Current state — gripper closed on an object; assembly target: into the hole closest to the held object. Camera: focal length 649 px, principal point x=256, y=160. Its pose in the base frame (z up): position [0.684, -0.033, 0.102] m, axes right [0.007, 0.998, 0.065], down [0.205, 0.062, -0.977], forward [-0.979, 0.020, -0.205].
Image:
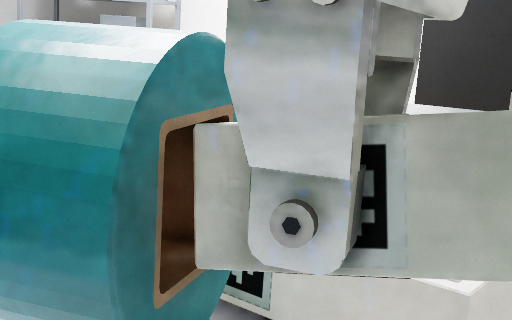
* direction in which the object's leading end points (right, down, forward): [-0.93, 0.02, 0.35]
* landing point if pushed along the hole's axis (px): x=200, y=190
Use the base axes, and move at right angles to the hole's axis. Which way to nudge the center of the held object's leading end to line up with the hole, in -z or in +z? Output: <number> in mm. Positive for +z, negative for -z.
-1.4
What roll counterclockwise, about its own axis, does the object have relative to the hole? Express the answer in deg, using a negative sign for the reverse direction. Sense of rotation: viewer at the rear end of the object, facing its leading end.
-10
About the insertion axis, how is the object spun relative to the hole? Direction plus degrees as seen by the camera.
CW 10°
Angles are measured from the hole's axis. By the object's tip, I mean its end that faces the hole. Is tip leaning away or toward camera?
away
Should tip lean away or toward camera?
toward
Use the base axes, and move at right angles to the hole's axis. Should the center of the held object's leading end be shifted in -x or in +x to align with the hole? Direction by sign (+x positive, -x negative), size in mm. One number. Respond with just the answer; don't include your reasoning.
+1.6
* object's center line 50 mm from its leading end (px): x=450, y=193
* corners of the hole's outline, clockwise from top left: x=165, y=132, x=229, y=113, x=222, y=247, x=158, y=297
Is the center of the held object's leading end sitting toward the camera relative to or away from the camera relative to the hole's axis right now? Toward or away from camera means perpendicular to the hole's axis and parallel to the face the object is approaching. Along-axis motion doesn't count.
away
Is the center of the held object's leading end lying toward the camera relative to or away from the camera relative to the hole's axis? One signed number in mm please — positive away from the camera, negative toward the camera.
+1.2
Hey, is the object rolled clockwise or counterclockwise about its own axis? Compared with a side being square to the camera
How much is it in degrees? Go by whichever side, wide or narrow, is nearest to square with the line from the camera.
counterclockwise, 2°
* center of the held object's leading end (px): x=221, y=193
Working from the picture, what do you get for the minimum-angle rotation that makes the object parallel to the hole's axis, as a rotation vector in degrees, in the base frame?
[-8, 3, 1]
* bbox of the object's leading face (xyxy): [191, 123, 247, 269]
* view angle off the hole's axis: 67°
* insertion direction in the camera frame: [-0.94, -0.13, 0.31]
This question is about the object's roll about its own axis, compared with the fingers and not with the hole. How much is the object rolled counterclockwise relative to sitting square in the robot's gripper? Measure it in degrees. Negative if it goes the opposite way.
-11
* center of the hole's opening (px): x=197, y=197
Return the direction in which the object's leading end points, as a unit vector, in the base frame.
[-0.35, -0.92, -0.15]
